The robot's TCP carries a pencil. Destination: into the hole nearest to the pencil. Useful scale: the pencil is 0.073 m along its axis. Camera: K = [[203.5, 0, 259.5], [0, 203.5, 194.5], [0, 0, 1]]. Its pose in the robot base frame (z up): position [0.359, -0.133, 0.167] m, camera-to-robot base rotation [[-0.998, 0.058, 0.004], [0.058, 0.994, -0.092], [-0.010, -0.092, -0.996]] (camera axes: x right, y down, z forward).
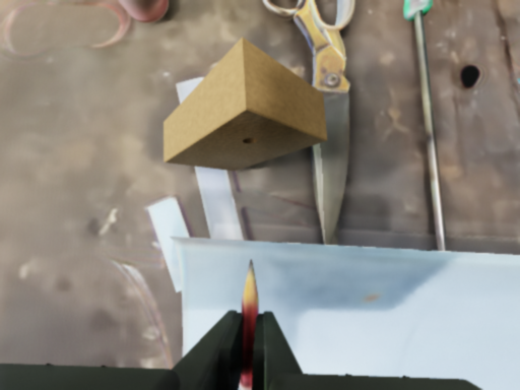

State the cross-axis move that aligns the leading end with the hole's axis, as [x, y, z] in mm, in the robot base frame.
[-2.2, 0.0, -2.0]
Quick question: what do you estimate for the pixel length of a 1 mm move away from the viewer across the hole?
0.8
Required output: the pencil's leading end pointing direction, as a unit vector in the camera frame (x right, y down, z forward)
[0.02, -1.00, 0.09]
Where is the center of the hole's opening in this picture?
(249, 140)
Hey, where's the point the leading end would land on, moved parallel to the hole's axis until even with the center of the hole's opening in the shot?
(244, 139)
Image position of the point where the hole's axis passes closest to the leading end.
(256, 258)
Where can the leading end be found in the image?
(251, 259)
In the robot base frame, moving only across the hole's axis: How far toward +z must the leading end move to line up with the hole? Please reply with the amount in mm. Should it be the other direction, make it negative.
-2
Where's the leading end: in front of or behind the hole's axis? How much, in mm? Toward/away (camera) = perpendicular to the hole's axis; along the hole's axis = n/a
in front, 2 mm
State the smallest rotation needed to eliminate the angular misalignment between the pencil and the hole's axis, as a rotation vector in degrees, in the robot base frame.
[0, 0, 5]
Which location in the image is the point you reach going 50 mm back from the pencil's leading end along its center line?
(248, 382)
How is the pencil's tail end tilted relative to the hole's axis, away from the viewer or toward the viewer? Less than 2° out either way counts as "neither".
neither
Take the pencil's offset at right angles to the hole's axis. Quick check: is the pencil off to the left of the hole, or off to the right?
It's off to the left.
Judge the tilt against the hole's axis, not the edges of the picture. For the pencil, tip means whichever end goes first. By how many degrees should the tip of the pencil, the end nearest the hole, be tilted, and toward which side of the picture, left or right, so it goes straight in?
5° to the left
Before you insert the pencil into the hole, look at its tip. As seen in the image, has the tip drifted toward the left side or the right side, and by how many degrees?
The right side, 5 degrees
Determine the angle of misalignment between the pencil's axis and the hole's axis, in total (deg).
5°
